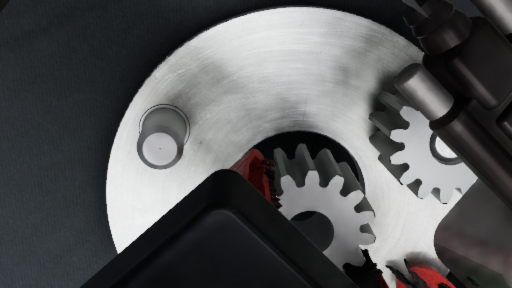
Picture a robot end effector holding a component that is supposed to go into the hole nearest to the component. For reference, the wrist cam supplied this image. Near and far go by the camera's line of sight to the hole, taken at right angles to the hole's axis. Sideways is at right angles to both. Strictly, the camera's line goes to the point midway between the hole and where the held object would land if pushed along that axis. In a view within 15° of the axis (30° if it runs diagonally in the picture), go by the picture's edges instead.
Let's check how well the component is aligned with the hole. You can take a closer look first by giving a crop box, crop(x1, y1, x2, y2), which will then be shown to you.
crop(180, 38, 430, 288)
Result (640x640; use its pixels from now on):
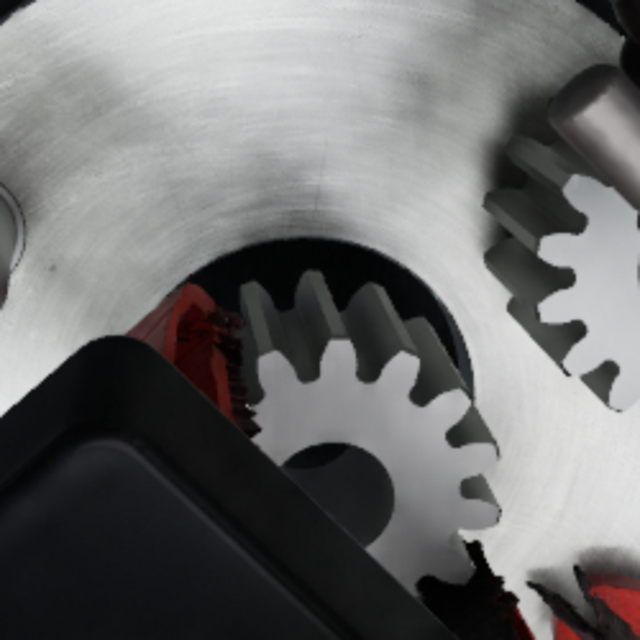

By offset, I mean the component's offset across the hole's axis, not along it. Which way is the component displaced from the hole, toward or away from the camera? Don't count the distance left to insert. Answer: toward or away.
toward

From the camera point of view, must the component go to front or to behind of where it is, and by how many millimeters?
To behind, 3 mm

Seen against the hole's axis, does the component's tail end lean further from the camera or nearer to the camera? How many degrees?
1° further

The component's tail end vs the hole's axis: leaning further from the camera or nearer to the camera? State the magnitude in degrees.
1° further

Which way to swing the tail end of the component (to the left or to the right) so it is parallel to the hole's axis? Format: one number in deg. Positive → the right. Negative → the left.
+2

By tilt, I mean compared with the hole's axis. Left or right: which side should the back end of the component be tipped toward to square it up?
Right
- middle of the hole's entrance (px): (298, 410)
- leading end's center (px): (304, 417)
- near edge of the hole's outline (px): (232, 252)
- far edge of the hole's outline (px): (359, 558)
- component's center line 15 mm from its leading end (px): (319, 464)
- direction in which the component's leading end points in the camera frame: [-0.06, -0.30, 0.95]
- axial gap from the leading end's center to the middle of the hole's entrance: 10 mm
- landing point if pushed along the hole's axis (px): (293, 391)
